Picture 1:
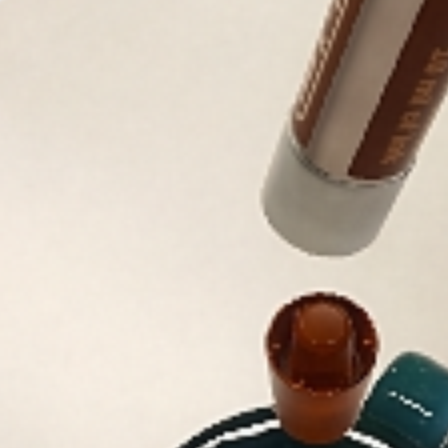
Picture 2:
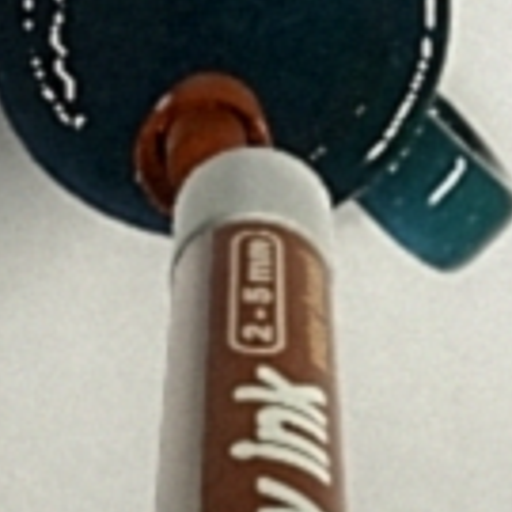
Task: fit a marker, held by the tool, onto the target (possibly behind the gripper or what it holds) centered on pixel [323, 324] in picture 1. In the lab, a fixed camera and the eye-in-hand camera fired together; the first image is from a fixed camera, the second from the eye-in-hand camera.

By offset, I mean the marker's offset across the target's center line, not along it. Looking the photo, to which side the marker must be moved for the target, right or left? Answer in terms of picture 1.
Right
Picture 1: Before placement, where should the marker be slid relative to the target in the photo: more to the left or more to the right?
It should be slid more to the right.
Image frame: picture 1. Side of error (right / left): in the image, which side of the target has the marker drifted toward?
Left
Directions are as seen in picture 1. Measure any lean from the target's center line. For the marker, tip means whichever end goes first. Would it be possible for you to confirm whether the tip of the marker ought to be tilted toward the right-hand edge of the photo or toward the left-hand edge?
It ought to be tilted toward the right-hand edge.
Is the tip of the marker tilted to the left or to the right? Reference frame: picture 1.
The tip is tilted to the left.
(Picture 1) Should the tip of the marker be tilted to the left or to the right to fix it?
The tip should be tilted to the right.
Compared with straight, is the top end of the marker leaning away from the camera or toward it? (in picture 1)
Away
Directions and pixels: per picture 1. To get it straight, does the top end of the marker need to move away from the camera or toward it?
Toward
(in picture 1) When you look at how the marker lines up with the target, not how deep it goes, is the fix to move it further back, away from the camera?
No
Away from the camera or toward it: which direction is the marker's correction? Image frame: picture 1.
Toward the camera.
